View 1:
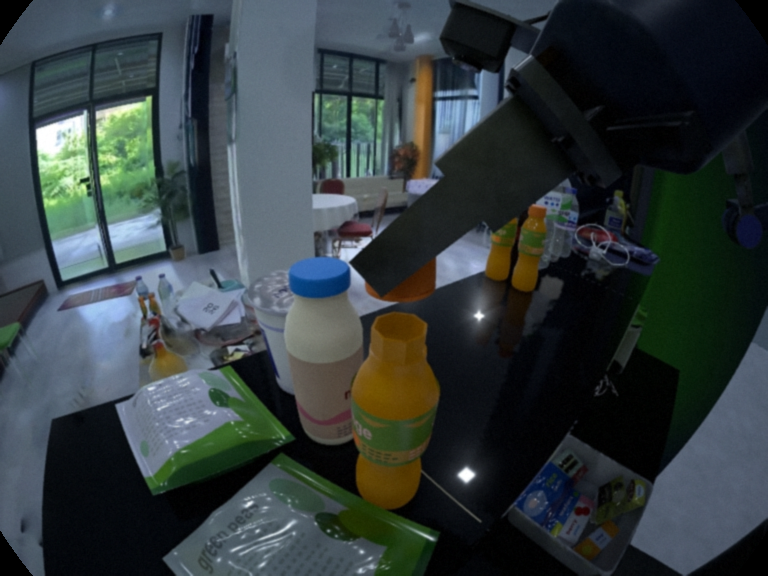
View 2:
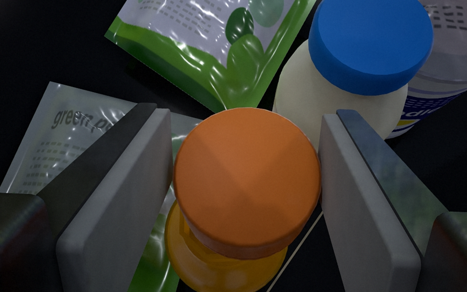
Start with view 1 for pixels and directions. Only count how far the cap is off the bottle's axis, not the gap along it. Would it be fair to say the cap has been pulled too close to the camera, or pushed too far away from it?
pushed

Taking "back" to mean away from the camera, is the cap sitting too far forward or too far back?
too far back

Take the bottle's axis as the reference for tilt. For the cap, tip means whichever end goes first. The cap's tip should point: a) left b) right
a

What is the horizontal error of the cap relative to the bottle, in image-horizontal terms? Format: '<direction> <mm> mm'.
left 0.9 mm

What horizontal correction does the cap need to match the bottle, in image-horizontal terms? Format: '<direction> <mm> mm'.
right 0.9 mm

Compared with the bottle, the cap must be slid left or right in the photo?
Right
